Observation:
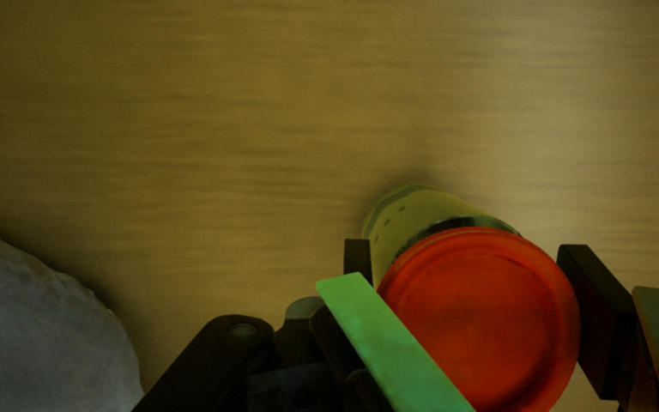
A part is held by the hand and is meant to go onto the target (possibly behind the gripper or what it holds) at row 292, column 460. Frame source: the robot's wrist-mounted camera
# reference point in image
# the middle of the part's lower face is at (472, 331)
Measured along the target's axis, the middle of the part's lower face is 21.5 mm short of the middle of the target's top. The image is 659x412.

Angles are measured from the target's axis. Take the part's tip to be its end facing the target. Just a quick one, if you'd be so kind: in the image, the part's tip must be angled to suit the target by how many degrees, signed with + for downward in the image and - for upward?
-16°
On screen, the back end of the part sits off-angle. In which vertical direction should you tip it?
Down
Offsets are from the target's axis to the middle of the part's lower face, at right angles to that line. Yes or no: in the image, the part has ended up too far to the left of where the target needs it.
Yes
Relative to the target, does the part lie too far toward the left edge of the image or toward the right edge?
It lies too far toward the left edge.
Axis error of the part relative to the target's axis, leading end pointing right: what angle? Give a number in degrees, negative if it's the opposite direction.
4
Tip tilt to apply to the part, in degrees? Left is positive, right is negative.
+4°
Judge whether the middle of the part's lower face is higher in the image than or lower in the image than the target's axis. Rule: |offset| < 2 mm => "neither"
neither
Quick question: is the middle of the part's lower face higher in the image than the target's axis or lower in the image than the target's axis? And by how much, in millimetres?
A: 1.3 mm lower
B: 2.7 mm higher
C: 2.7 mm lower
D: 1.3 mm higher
A
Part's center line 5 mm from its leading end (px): (476, 335)
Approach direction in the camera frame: [-0.07, -0.26, 0.96]
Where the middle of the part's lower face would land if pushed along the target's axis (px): (449, 296)
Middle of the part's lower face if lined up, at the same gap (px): (484, 326)
